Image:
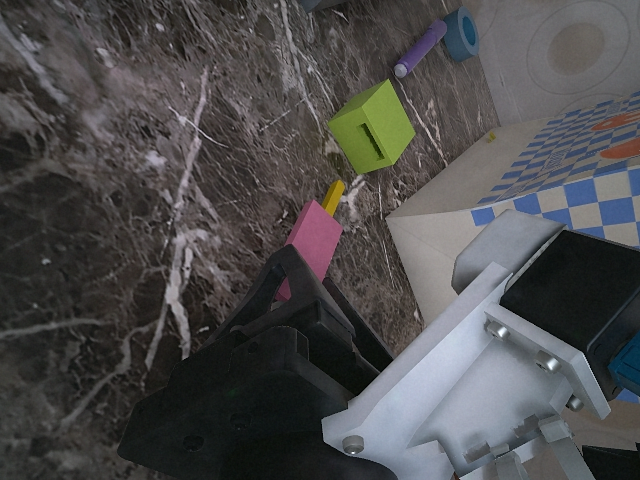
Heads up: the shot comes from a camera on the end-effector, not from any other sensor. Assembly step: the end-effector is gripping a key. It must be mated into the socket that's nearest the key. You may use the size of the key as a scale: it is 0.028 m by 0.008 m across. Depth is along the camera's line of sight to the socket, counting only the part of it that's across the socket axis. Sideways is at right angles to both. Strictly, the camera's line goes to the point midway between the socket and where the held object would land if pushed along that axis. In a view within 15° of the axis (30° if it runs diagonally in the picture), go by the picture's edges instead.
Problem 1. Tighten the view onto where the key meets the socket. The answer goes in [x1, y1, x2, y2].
[210, 80, 430, 300]
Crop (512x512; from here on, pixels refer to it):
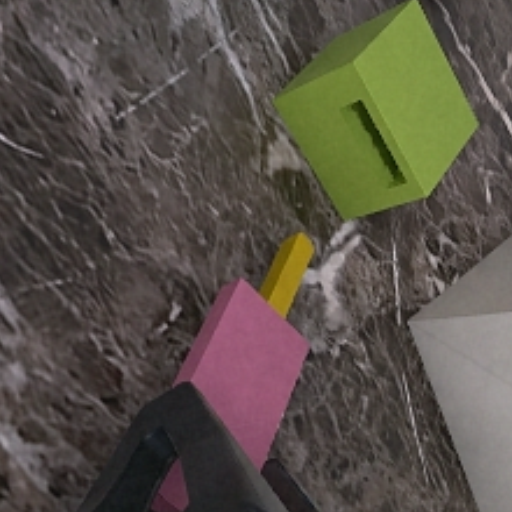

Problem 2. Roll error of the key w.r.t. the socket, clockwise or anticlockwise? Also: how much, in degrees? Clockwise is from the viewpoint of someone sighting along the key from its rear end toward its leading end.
Anticlockwise, 6°

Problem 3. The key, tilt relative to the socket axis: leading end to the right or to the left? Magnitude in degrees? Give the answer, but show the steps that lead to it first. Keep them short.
Leading end at [301, 239]
50 mm back along its center line: [243, 368]
If it were straight, that would be at [209, 351]
The difference has a component of 37.5 px to the right
At about 3.91 px/mm, that's 37.5 / 3.91 = 9.6 mm
Its rear end leans asin(9.6 / 50) = 11° that way, so its leading end points to the left
Answer: Left, 11°

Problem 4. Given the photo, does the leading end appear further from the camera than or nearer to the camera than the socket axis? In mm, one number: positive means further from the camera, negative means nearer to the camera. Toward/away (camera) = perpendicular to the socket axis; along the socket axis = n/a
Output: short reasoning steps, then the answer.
Leading end at [301, 239], socket at [373, 146]
Gap along the axis ≈ 34.7 mm
Pushed straight in, it lands at [353, 175]
Its miss has a component of 34.7 px further from the camera
Scale that way ≈ 2.57 px/mm
Offset = 34.7 / 2.57 = 13.5 mm
Answer: 13.5

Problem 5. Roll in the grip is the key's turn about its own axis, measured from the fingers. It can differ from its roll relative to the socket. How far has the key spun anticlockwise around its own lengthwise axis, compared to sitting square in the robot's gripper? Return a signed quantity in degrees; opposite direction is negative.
6

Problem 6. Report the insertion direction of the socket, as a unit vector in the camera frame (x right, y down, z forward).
[0.50, -0.67, 0.55]

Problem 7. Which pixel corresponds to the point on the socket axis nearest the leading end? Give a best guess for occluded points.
[319, 211]
